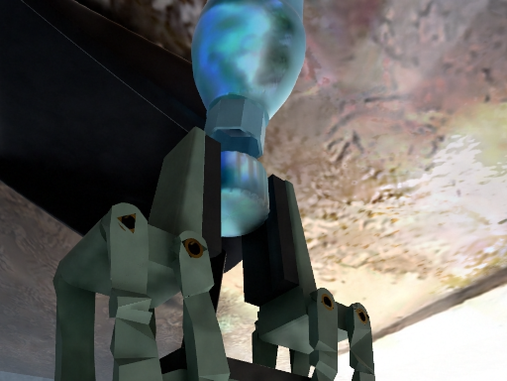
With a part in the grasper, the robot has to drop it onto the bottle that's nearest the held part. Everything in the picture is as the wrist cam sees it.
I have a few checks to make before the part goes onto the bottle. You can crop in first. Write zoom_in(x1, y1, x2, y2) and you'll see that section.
zoom_in(130, 50, 300, 220)
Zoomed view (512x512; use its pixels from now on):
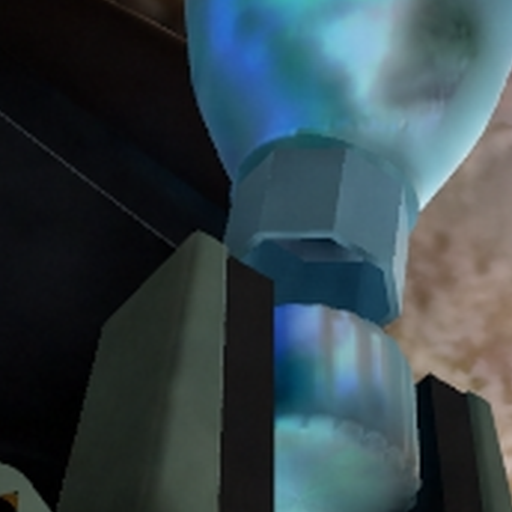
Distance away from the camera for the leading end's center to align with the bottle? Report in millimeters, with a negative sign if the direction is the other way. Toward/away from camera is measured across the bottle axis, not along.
-4.3
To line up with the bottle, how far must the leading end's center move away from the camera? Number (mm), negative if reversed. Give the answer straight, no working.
-4.3
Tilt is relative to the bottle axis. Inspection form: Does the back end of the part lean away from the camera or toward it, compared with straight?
The back end leans 6° toward the camera.
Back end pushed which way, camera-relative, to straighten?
Away from the camera.
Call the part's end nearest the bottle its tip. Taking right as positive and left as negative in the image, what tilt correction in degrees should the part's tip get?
7°
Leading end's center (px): (298, 384)
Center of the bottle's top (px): (309, 292)
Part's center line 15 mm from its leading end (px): (298, 469)
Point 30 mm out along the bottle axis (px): (280, 470)
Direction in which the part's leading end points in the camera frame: [-0.04, -0.76, 0.64]
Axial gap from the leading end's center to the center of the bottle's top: 13.0 mm
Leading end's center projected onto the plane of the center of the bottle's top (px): (310, 312)
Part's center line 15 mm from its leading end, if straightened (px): (283, 475)
